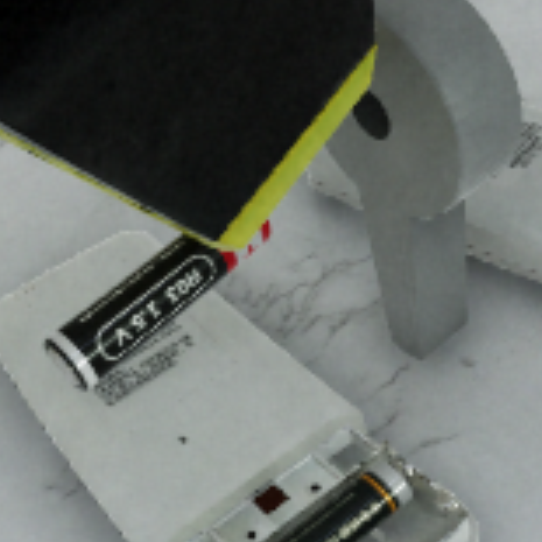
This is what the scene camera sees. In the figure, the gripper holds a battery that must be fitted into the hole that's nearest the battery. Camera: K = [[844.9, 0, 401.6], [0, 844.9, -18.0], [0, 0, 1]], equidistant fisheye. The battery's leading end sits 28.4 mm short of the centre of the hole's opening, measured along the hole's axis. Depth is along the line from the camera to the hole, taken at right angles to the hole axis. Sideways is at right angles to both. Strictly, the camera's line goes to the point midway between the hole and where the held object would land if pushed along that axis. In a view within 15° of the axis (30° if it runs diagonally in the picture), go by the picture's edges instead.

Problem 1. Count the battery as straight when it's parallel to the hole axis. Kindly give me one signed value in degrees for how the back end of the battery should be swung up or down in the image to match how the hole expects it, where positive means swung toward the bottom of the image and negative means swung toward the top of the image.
-6°

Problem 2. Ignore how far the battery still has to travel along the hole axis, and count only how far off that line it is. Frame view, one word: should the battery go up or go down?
up

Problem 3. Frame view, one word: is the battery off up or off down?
down

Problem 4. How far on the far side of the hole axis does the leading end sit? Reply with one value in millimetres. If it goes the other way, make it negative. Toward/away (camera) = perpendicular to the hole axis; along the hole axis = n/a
4

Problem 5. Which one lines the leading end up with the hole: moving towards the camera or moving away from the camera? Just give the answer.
towards

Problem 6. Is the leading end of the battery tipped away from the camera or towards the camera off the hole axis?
away

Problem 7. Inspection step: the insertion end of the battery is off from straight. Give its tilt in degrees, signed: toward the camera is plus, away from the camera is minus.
-8°
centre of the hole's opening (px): (369, 114)
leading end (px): (255, 212)
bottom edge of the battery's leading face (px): (273, 234)
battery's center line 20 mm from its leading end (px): (174, 278)
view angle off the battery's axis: 62°
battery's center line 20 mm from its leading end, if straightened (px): (162, 269)
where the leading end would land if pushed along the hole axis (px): (372, 139)
